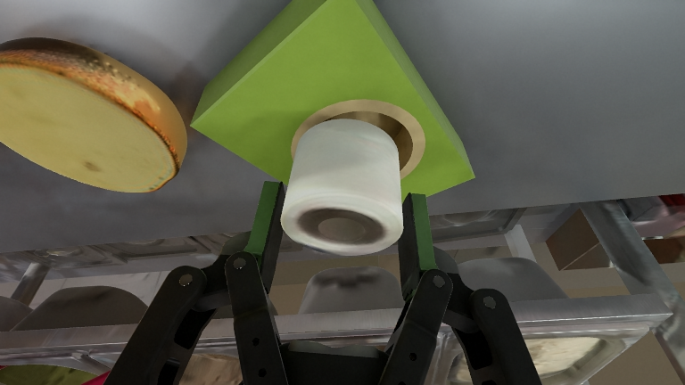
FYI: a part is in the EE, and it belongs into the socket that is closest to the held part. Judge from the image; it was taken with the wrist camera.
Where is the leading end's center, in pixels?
(346, 158)
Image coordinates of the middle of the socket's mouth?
(357, 154)
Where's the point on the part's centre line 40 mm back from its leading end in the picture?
(342, 218)
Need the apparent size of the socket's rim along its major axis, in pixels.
110 px
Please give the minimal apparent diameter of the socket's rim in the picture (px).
75 px
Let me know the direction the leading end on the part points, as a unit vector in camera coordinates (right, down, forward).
[0.07, -0.80, 0.60]
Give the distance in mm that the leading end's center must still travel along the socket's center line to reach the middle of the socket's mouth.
3.2 mm
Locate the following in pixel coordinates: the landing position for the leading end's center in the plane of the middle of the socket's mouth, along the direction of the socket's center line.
(346, 154)
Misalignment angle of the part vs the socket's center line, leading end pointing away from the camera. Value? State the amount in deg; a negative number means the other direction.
2
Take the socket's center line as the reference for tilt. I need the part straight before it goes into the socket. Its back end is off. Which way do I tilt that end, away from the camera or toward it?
Away from the camera.
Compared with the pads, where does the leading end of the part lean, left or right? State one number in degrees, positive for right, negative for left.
0
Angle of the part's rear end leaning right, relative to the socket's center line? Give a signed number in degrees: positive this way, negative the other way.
-5
